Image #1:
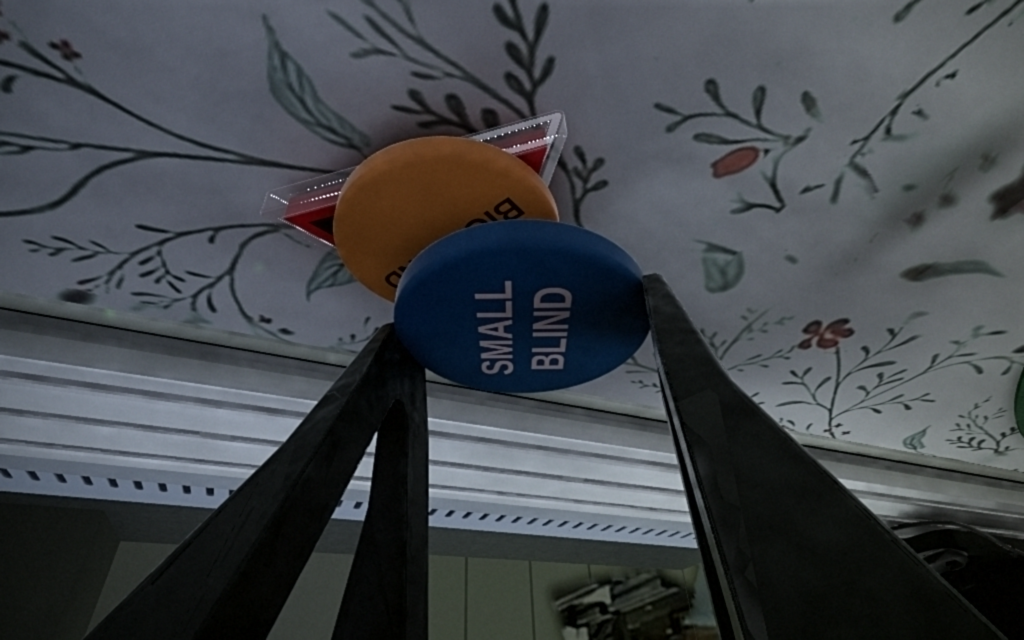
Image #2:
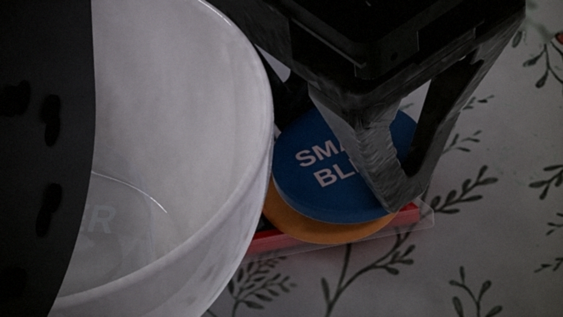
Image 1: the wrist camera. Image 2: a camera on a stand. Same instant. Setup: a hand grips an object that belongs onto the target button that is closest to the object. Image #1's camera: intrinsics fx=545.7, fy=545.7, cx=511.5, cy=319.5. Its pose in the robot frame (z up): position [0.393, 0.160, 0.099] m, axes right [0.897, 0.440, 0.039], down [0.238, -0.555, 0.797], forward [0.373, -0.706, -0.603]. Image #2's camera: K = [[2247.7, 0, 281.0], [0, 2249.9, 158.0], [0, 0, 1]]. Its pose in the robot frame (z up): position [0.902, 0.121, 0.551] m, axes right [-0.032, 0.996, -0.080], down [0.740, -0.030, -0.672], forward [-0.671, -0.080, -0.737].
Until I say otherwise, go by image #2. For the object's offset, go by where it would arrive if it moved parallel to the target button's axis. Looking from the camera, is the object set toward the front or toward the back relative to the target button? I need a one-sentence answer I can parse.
It is set toward the front.
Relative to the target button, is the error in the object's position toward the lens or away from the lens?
Toward the lens
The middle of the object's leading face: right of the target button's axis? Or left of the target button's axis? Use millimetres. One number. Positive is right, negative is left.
6
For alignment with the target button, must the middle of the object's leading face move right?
no
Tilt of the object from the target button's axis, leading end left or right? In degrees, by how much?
right, 1.4 deg
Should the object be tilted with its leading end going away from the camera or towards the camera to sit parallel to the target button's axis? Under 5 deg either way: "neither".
neither
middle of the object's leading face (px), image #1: [522, 308]
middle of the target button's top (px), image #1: [448, 248]
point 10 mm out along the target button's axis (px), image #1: [447, 282]
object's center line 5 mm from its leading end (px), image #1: [522, 329]
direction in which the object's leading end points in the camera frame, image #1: [0.00, -0.81, 0.59]
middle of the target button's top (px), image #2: [331, 175]
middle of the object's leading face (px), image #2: [350, 166]
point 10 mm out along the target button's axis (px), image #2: [329, 154]
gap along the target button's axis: 18 mm
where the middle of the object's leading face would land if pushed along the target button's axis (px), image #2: [354, 205]
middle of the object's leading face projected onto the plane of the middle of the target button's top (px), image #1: [518, 242]
